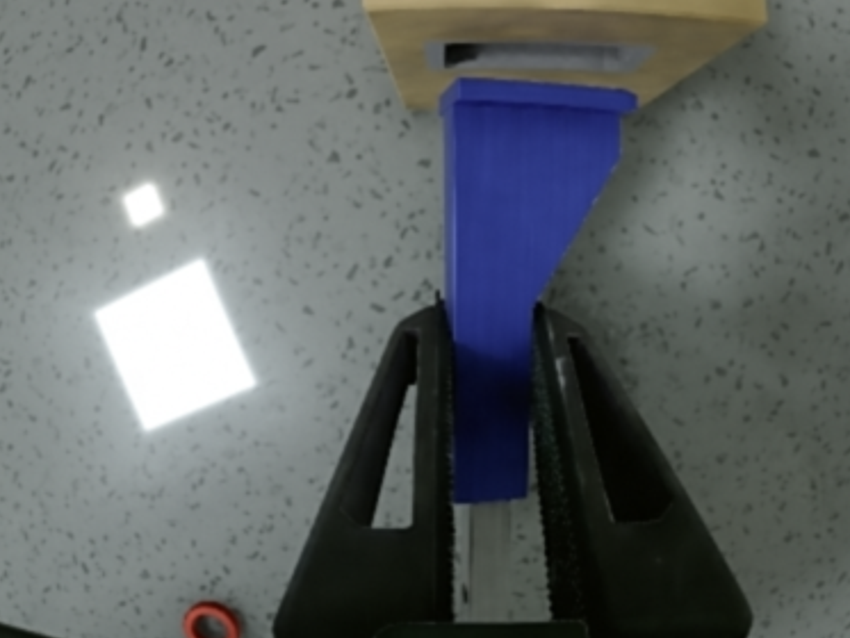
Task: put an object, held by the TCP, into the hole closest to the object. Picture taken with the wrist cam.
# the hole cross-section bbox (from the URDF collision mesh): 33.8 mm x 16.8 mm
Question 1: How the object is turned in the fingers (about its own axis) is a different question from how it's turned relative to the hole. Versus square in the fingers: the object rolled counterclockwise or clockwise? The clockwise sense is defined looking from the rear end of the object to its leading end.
clockwise
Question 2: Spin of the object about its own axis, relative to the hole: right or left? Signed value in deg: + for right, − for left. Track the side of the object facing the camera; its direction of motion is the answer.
12
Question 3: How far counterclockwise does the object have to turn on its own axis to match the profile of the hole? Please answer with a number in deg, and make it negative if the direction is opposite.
12
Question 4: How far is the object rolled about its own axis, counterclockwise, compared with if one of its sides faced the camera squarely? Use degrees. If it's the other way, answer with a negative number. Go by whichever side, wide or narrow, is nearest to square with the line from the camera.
-20
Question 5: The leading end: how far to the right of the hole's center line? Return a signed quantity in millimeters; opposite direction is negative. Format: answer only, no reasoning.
-0.2
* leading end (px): [537, 91]
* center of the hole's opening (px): [537, 56]
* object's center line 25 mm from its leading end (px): [539, 229]
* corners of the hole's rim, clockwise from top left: [442, 43], [640, 48], [617, 70], [444, 68]
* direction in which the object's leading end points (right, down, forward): [-0.01, -0.99, -0.16]
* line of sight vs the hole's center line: 75 deg
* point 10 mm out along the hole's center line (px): [539, 109]
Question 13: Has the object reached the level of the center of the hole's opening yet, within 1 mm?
no
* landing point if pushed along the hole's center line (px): [536, 56]
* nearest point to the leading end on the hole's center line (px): [538, 91]
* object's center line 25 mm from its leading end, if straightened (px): [540, 229]
